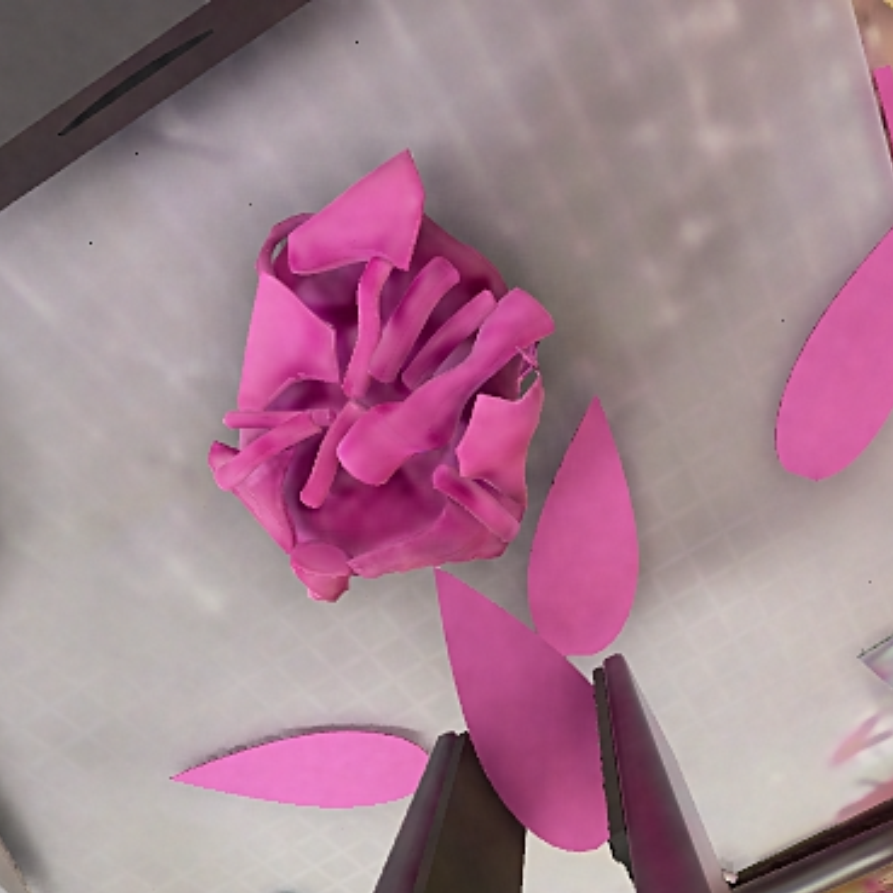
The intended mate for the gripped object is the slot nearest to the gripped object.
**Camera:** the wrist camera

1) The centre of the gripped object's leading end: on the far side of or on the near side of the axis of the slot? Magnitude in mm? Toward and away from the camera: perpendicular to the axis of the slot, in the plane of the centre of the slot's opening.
Far side, 0.3 mm
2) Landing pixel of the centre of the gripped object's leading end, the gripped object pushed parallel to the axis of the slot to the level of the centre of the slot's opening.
[135, 82]
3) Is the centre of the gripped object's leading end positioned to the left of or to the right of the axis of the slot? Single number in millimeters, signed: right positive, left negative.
0.3
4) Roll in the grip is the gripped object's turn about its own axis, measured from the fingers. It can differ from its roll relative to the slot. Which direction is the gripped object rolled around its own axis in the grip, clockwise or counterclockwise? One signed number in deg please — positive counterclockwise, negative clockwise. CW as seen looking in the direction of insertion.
-21.4
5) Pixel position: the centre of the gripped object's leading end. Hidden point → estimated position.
[434, 565]
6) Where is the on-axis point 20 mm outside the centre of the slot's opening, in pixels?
[221, 225]
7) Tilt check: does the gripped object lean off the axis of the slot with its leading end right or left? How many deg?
Left, 1.5°
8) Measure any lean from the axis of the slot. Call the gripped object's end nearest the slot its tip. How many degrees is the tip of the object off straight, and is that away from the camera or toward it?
5.2°, toward the camera
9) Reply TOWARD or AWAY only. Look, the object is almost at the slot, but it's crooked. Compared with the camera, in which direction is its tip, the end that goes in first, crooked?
TOWARD
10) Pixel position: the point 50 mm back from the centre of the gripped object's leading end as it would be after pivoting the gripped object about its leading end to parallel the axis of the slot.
[576, 796]
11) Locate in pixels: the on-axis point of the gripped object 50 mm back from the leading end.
[576, 782]
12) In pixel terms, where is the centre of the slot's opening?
[132, 81]
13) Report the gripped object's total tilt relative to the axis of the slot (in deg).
5.4°
